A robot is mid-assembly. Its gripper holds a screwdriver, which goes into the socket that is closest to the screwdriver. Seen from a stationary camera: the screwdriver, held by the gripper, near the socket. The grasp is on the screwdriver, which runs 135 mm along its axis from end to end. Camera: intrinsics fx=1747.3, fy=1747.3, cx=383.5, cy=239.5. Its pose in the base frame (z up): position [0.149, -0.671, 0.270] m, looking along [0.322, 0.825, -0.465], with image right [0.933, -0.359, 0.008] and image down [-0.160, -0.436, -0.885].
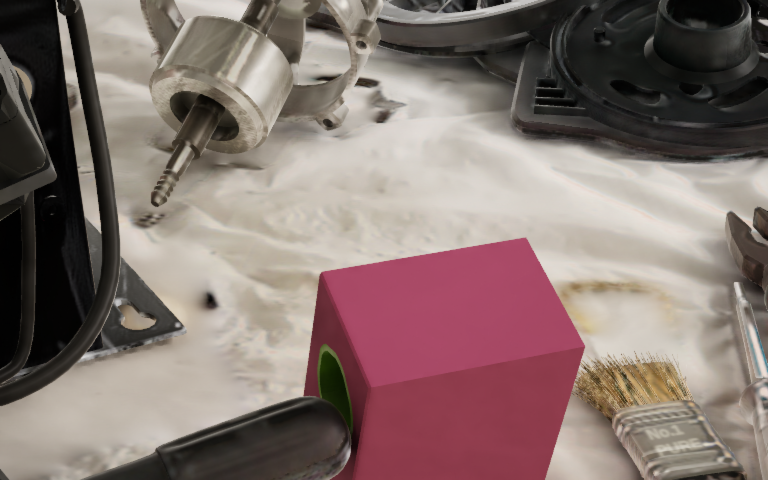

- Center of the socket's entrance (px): (334, 397)
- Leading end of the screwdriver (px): (344, 427)
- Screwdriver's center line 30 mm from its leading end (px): (221, 472)
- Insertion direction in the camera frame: [0.94, -0.15, 0.31]
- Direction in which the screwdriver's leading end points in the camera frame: [0.92, -0.31, 0.25]
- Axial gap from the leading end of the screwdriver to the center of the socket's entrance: 1 mm
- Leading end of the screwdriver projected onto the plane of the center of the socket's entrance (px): (350, 426)
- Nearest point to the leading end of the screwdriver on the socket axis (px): (329, 399)

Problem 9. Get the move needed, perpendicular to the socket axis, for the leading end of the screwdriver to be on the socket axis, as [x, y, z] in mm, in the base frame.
[0.1, 11.0, 1.0]

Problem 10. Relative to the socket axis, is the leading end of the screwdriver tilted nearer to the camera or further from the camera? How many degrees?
Nearer, 4 degrees

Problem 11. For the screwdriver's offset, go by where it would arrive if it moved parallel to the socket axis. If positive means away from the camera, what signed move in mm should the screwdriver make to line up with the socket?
+8 mm

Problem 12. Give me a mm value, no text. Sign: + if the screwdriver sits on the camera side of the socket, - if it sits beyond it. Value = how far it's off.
8

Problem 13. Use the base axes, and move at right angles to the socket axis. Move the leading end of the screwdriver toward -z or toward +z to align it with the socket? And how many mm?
+z, 1 mm

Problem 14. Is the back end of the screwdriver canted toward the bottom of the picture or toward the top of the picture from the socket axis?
Down

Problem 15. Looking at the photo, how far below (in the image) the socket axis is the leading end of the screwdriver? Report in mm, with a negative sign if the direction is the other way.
7

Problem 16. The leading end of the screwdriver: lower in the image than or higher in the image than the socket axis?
Lower
